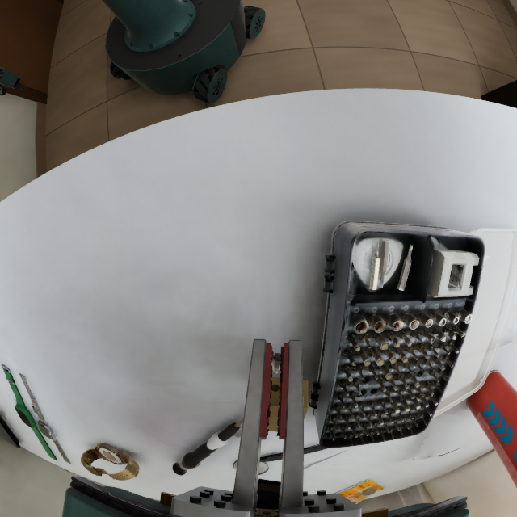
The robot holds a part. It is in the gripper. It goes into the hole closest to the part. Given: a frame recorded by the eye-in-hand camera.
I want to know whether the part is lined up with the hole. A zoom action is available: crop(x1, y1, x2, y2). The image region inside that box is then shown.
crop(230, 300, 340, 410)
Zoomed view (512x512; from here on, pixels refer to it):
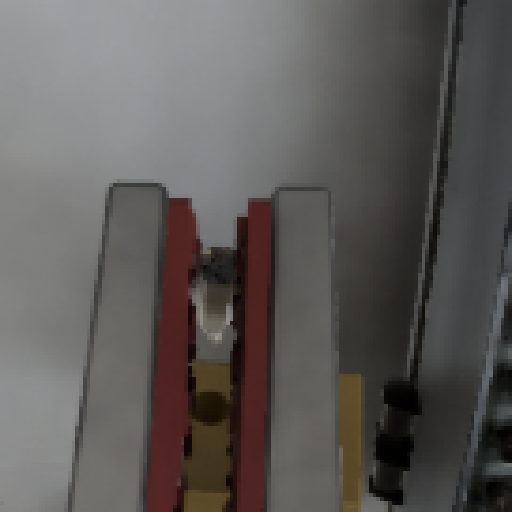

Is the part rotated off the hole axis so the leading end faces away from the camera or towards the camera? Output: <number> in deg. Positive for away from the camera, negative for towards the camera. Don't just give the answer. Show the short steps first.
If it were straight, the part would be seen about 37° from end-on
It's seen about 16° from end-on
Its rear end leans 37 - 16 = 21° towards the camera, so its leading end points away from the camera
=> 21
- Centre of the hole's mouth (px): [209, 407]
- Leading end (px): [211, 337]
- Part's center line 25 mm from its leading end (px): [218, 267]
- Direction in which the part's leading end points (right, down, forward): [0.03, 0.67, 0.74]
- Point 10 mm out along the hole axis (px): [214, 363]
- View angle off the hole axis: 33 degrees
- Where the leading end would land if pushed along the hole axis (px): [204, 405]
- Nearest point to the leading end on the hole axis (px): [217, 340]
